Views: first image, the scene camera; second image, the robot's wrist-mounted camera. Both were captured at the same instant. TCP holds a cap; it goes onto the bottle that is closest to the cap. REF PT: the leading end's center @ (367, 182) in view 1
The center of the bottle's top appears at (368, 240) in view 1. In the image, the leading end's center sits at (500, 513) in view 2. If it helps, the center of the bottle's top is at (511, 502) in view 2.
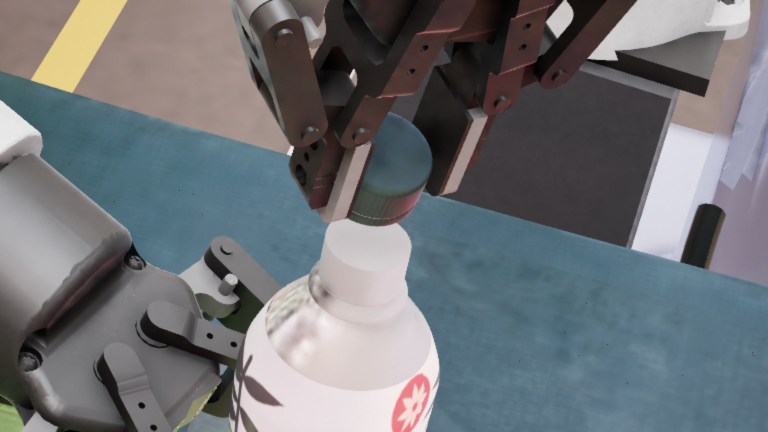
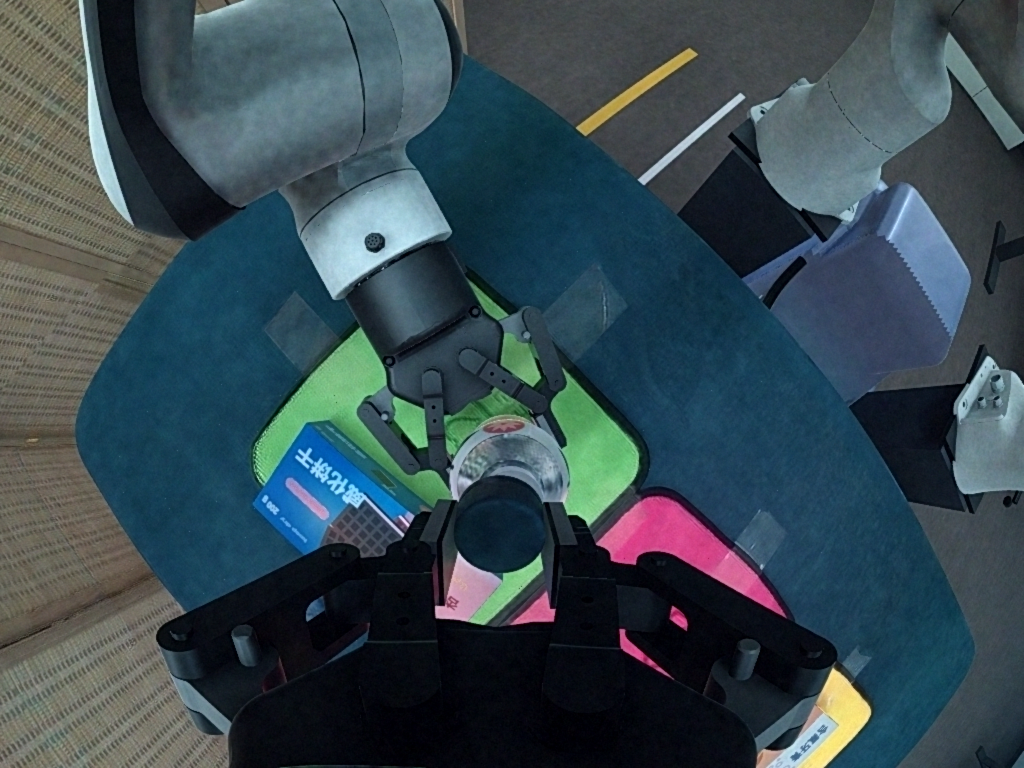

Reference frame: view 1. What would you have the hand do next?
Swing the cap's rear end 10.1° left and 14.4° away from the camera, pivoting on its leading end. Shift the cap 3.9 mm right and 2.3 mm away from the camera. Then slide it straight on.
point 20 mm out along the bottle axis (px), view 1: (379, 191)
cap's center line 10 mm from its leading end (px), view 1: (377, 164)
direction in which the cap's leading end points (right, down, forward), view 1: [-0.30, 0.52, 0.80]
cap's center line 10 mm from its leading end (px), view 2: (499, 527)
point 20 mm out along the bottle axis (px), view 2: (512, 512)
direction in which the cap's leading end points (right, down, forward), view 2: [-0.01, -0.24, 0.97]
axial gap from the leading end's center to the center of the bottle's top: 24.4 mm
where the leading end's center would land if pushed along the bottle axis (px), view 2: (500, 500)
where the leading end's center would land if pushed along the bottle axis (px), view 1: (355, 242)
